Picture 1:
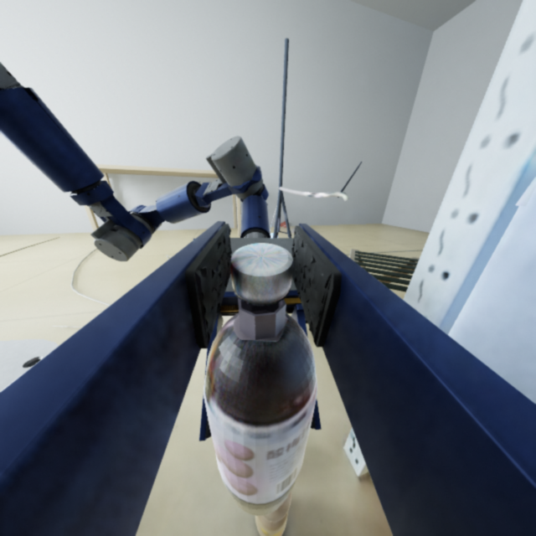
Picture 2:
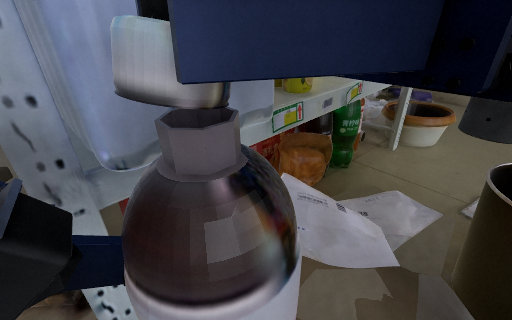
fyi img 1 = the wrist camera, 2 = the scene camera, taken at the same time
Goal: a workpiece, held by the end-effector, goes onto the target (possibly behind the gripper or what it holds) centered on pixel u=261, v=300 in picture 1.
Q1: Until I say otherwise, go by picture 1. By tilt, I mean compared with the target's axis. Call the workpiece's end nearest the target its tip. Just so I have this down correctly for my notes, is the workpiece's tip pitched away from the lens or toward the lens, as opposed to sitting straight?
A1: Away
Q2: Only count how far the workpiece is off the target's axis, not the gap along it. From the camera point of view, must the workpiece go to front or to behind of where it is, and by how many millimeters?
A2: To front, 5.9 mm
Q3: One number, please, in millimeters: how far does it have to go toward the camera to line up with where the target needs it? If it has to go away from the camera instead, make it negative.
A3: +5.9 mm
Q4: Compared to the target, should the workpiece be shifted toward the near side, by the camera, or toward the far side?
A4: Toward the near side, 5.9 mm.
